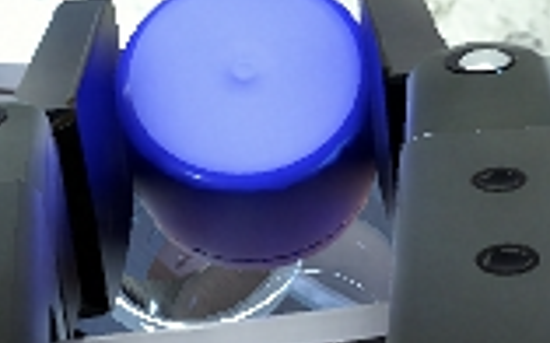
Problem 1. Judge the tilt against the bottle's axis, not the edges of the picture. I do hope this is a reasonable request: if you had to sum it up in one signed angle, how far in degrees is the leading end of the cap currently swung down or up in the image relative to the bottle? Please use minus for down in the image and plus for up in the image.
-11.2°

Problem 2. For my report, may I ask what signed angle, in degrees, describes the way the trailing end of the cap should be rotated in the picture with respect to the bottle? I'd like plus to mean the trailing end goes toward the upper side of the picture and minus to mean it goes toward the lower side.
-11.2°

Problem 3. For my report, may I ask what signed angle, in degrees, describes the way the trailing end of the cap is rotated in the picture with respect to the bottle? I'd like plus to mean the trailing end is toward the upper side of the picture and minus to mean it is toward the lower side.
+11.2°

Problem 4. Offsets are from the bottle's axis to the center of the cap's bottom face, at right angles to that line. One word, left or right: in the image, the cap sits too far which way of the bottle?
right

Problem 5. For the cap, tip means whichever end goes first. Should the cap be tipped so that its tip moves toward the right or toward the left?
Its tip should move toward the right.

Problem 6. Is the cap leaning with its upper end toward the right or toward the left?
Its upper end is leaning toward the right.

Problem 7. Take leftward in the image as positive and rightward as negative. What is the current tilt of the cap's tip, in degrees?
4.7°

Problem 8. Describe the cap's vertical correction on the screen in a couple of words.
Move it down

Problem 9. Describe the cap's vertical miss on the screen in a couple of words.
Too far up

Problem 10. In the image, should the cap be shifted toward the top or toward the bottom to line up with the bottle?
Toward the bottom
